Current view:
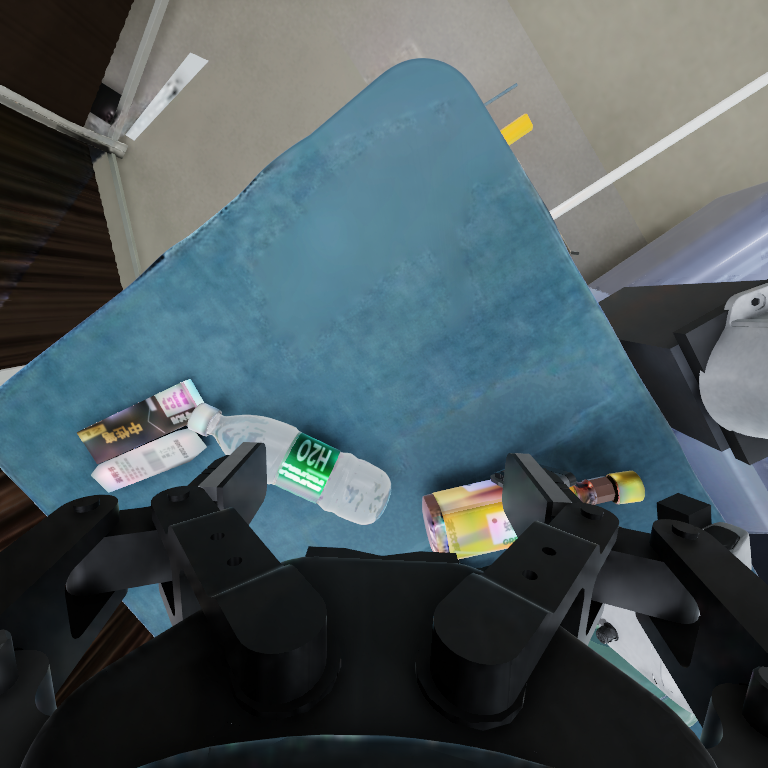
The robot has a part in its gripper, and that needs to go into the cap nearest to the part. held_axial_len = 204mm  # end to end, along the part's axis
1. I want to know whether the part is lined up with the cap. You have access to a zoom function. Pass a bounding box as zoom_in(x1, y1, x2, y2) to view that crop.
zoom_in(550, 430, 650, 530)
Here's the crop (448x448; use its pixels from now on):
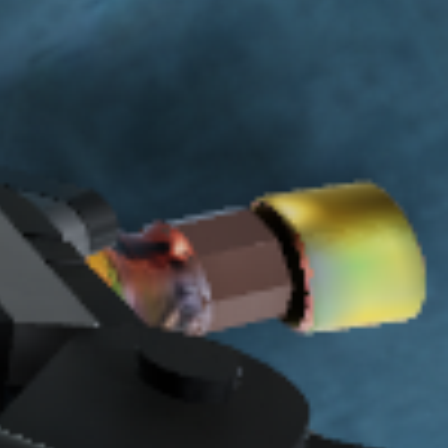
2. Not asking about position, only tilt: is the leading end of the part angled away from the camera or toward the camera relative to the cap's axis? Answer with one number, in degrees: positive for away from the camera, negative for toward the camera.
+7.2
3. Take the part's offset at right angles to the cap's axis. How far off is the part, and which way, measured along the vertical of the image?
1.6 mm toward the top
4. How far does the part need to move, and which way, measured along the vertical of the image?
1.6 mm toward the bottom
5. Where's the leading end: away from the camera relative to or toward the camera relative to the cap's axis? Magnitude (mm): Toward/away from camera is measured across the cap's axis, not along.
Unclear from this view: somewhere between 1.0 mm toward and 11.0 mm away. I'd look again from closer, or from another side.
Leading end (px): [255, 260]
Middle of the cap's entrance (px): [276, 265]
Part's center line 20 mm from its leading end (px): [179, 278]
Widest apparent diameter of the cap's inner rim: 126 px
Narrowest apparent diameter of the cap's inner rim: 48 px
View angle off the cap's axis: 68.3°
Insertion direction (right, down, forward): [0.98, -0.16, -0.08]
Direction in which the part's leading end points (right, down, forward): [0.98, -0.20, 0.06]
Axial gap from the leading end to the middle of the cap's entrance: 4.0 mm
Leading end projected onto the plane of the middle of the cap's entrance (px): [272, 258]
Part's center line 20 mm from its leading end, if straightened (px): [172, 272]
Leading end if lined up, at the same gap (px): [259, 267]
